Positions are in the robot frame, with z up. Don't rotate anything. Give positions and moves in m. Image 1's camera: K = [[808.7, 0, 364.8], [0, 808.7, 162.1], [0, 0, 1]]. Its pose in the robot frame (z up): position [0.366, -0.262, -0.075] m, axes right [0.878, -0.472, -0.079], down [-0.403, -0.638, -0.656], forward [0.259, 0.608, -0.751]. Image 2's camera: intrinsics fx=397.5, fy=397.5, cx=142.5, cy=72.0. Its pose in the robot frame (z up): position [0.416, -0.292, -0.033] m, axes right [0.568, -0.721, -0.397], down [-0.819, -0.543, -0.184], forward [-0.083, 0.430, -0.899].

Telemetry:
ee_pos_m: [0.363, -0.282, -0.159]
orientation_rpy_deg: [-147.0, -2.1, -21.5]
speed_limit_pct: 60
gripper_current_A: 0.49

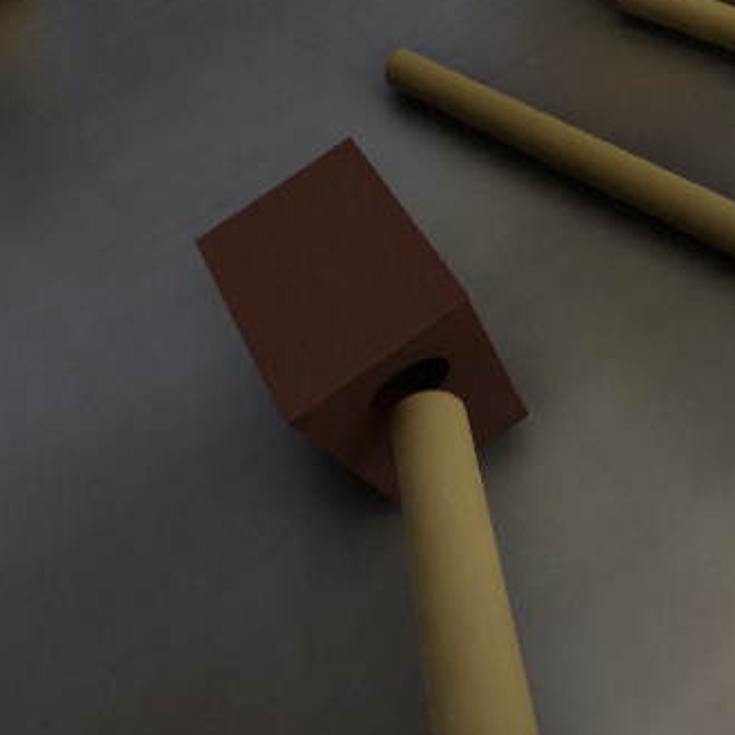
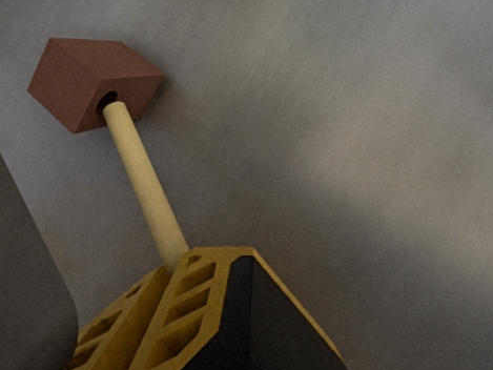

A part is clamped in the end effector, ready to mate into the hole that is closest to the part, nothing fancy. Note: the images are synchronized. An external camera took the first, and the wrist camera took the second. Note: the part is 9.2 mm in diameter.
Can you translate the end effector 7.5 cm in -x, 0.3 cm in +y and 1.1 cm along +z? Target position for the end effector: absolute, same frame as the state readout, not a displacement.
[0.288, -0.279, -0.148]

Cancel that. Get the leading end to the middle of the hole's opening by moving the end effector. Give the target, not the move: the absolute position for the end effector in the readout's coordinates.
[0.363, -0.278, -0.159]
